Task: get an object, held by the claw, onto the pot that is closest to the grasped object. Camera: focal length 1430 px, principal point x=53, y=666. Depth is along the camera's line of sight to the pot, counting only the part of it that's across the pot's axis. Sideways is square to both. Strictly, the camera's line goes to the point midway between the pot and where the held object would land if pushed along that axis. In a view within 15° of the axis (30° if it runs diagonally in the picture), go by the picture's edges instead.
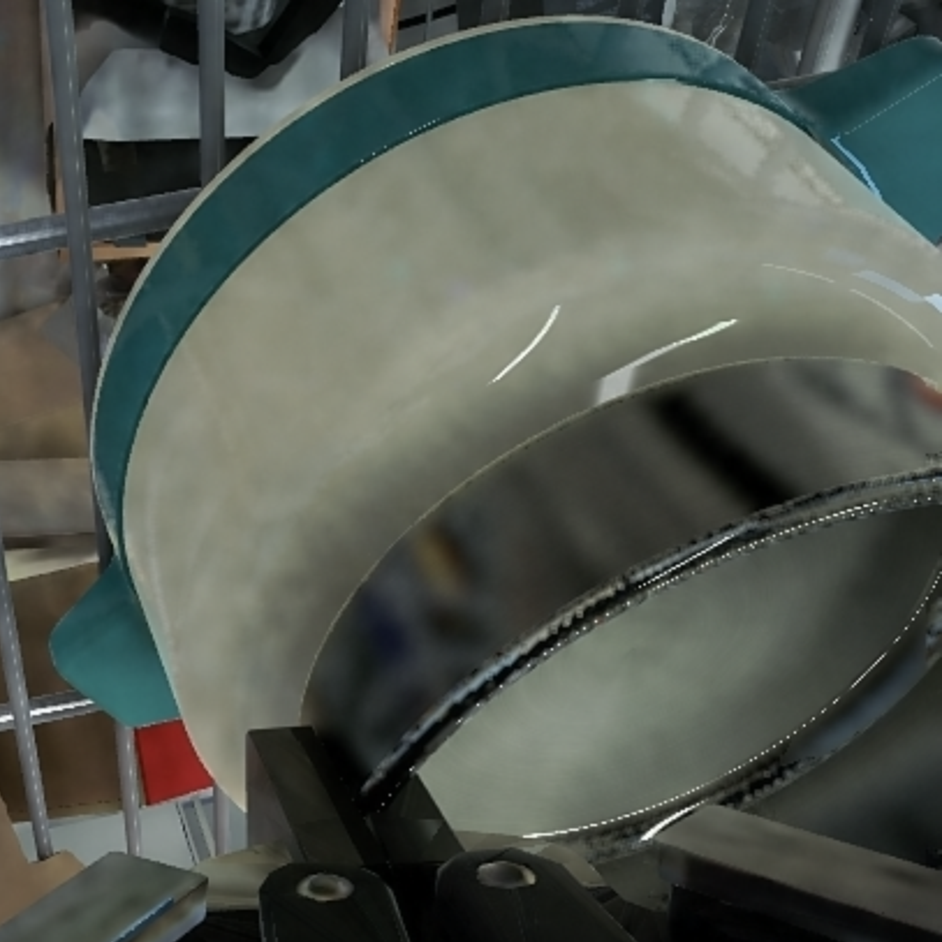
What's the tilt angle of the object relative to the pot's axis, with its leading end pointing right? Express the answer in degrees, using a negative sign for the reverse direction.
0.2
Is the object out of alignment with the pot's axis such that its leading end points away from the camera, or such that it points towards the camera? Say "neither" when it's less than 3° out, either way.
neither
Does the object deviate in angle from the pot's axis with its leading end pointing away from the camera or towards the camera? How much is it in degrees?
0.1° towards
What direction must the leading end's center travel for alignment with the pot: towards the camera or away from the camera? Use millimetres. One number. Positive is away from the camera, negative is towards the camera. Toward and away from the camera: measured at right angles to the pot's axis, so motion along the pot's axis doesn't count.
17.0
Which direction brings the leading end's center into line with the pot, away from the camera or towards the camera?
Away
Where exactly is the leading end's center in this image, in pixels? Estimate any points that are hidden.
x=629, y=639
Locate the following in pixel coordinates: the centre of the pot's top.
x=613, y=649
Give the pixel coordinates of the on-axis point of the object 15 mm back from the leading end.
x=686, y=728
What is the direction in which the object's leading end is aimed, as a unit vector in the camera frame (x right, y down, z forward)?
[-0.19, -0.72, 0.67]
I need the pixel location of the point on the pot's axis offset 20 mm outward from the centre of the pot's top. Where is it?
x=682, y=757
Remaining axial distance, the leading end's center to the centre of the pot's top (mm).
11.6 mm
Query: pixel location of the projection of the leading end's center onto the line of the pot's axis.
x=652, y=710
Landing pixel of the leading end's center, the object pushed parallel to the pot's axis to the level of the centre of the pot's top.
x=588, y=577
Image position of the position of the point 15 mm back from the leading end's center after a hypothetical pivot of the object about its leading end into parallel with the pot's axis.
x=687, y=728
